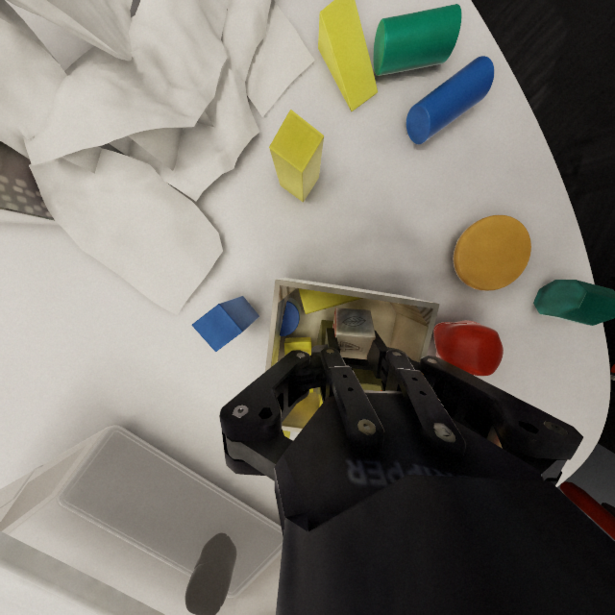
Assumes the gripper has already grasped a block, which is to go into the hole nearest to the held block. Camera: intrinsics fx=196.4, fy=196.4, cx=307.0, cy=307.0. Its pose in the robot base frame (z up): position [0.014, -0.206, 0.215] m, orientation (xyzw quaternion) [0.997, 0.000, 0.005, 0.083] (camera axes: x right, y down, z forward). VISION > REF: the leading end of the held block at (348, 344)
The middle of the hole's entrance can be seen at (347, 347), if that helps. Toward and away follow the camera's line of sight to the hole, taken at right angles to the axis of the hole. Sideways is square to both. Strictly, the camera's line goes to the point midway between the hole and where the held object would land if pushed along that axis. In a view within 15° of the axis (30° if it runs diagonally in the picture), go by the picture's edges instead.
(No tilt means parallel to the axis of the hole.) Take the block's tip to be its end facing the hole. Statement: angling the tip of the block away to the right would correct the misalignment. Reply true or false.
false

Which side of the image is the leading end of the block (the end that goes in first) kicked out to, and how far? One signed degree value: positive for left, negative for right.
-5°

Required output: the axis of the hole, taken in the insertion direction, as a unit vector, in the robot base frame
[-0.10, -0.83, -0.55]

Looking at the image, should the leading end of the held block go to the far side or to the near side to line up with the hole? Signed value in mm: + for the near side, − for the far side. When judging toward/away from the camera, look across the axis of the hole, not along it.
0.5

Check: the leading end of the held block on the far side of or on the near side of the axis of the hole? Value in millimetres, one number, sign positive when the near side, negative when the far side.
-0.5

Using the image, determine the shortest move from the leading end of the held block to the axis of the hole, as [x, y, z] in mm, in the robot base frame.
[0.2, -0.3, 0.5]
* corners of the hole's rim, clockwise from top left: (329, 331), (362, 335), (368, 366), (330, 362)
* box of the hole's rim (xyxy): [329, 331, 368, 366]
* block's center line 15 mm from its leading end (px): (351, 333)
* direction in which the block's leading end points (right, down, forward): [-0.01, 0.75, 0.67]
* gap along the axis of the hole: 4.7 mm
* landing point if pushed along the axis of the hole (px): (347, 347)
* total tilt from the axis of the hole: 5°
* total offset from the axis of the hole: 0.6 mm
